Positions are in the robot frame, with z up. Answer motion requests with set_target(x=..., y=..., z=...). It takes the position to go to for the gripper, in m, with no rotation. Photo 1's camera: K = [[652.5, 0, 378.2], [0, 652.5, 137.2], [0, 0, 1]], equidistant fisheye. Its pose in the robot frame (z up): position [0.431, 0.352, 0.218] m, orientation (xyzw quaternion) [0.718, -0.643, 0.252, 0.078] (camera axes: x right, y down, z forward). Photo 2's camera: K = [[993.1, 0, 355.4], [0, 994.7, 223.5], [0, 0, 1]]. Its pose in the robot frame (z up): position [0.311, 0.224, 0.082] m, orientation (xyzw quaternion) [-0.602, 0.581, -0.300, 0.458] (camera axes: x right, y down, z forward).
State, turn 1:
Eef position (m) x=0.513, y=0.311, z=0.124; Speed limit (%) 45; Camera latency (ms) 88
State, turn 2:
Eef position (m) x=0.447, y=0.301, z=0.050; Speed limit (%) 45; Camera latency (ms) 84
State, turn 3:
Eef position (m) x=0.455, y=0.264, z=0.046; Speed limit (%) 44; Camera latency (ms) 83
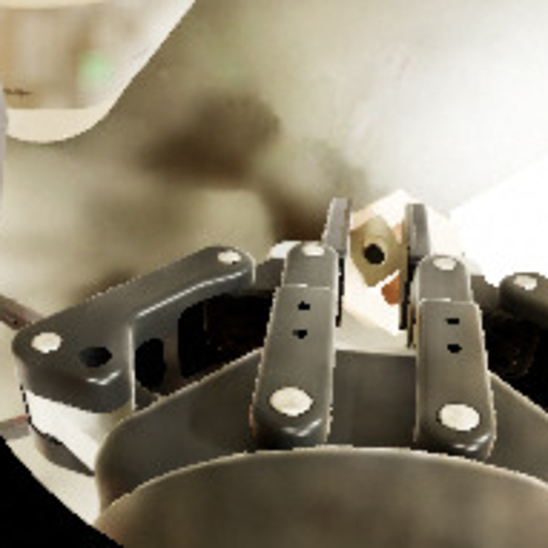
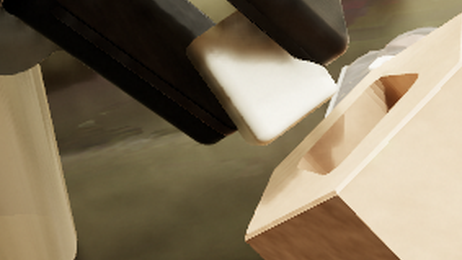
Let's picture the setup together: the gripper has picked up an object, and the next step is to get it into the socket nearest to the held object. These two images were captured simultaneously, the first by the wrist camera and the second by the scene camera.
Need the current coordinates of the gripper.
x=0.455, y=0.264, z=0.046
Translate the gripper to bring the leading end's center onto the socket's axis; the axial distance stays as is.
set_target(x=0.455, y=0.258, z=0.050)
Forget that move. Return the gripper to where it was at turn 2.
set_target(x=0.447, y=0.301, z=0.050)
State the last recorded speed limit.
44%
